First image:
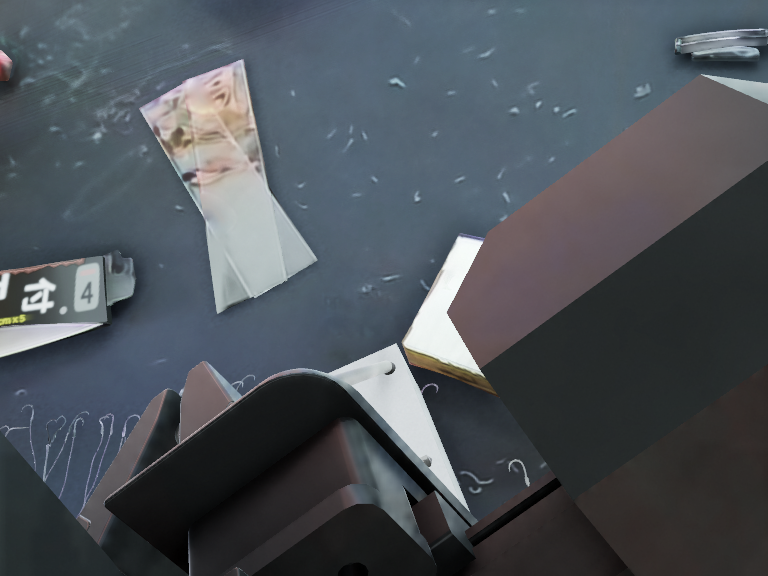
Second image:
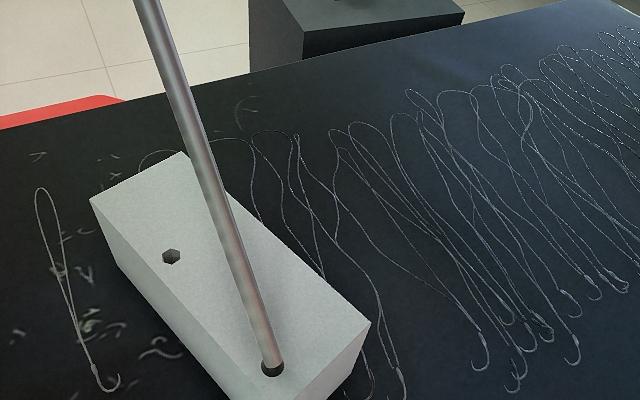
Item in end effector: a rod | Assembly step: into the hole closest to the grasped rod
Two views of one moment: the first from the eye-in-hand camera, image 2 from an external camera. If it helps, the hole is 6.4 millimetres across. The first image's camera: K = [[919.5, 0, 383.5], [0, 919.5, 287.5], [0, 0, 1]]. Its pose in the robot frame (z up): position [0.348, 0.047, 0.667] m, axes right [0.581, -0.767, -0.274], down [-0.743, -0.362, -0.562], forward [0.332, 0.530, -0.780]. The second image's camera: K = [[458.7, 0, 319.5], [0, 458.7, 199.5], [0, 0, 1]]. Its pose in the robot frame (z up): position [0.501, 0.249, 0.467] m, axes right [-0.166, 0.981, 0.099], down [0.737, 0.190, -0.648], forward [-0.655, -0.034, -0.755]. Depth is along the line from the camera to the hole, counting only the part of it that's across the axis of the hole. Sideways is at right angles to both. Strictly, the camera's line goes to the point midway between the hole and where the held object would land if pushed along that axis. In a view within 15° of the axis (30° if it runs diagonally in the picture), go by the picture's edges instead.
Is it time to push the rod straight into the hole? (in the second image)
Not yet. Tilt the rod's rear end 19° right and 29° to the near side, pivoting on its bottom. Then push it straight in.
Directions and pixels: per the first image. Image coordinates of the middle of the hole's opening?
(388, 368)
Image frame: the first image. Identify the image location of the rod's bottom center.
(386, 366)
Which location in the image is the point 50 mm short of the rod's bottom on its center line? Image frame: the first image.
(366, 373)
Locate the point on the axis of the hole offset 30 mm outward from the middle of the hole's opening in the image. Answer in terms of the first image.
(368, 331)
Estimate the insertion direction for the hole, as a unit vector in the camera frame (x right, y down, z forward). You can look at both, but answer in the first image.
[0.27, 0.56, 0.78]
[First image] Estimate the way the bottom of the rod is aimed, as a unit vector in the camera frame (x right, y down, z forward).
[0.15, 0.03, 0.99]
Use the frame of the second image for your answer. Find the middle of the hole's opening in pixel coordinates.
(272, 365)
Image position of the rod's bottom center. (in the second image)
(273, 361)
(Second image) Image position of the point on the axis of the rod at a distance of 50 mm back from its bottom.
(214, 193)
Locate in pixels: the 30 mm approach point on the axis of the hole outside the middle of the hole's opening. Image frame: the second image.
(275, 315)
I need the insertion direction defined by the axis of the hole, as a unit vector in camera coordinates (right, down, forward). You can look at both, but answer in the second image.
[-0.10, 0.65, 0.75]
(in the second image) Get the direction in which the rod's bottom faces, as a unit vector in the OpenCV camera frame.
[0.24, 0.90, 0.36]
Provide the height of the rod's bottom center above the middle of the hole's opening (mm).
2 mm
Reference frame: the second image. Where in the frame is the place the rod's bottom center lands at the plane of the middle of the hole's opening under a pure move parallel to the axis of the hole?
(273, 364)
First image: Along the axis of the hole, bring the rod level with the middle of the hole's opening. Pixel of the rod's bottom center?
(387, 368)
